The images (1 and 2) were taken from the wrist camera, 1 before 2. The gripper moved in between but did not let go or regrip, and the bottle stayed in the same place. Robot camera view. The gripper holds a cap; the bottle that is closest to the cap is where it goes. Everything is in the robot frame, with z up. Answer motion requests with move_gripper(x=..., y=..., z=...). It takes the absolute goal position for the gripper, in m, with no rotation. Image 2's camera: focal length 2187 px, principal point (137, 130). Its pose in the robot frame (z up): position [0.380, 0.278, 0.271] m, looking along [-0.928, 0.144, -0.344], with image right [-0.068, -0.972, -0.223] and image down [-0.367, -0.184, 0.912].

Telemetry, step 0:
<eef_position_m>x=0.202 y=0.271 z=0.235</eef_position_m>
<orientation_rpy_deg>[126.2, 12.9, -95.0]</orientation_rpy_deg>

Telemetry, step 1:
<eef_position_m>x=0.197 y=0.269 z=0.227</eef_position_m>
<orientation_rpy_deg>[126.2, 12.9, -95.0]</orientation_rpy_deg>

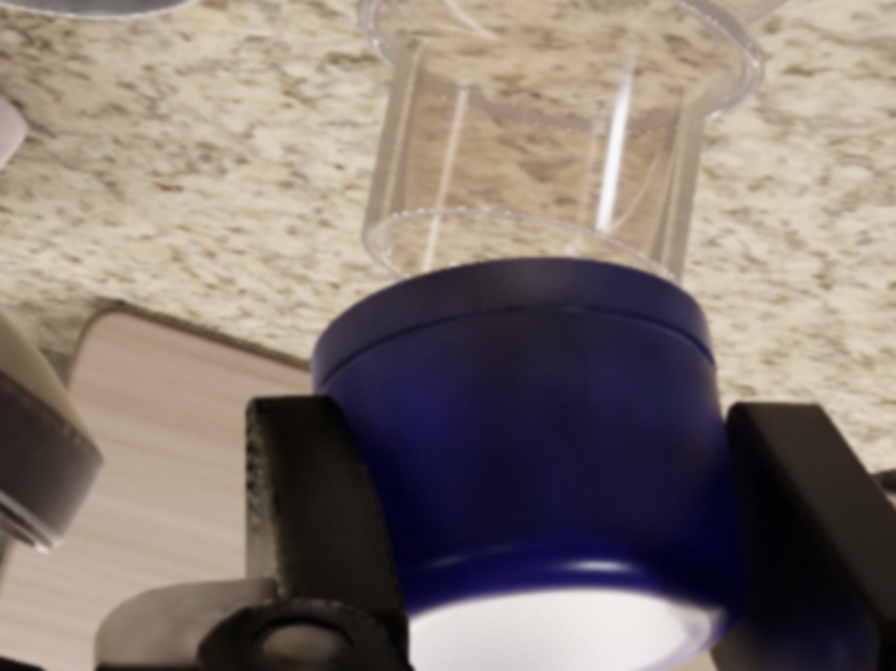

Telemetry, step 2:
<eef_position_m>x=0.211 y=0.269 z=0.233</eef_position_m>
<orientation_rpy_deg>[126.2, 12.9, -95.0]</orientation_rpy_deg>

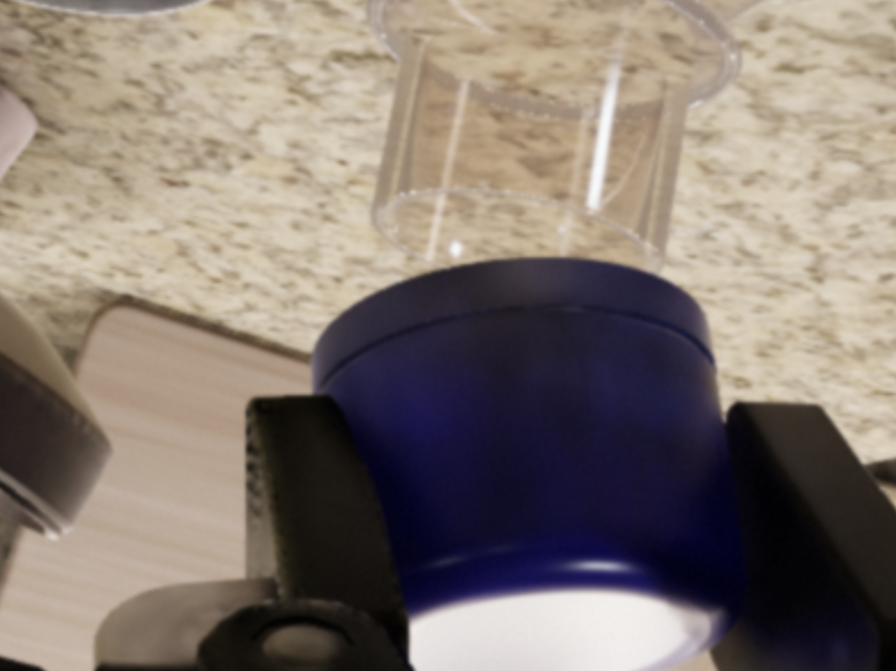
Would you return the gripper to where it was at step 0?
move_gripper(x=0.202, y=0.271, z=0.235)
